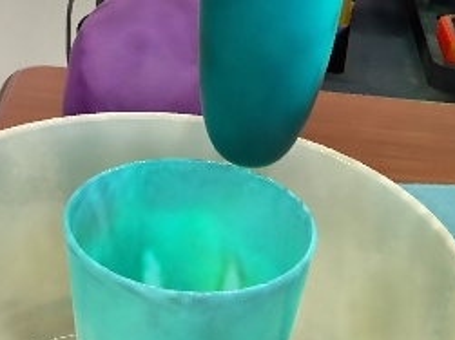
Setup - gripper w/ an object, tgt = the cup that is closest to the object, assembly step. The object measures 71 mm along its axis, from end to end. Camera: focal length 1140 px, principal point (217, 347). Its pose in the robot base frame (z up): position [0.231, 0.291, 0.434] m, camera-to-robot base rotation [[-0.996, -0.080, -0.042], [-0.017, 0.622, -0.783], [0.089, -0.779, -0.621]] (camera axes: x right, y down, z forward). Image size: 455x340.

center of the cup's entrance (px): (191, 220)
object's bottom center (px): (247, 159)
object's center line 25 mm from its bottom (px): (264, 33)
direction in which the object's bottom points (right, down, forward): [-0.10, 0.77, 0.63]
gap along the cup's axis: 13.0 mm
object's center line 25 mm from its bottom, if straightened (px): (262, 32)
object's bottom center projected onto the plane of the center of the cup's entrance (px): (240, 218)
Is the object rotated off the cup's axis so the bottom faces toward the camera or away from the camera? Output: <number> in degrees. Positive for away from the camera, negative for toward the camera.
0
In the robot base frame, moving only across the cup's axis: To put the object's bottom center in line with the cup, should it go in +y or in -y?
+y
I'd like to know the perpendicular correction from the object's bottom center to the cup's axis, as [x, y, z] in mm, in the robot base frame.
[9.5, 2.2, 0.0]
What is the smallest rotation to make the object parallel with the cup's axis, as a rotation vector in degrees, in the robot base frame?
[1, 1, 0]
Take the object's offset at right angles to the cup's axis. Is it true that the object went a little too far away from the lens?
Yes
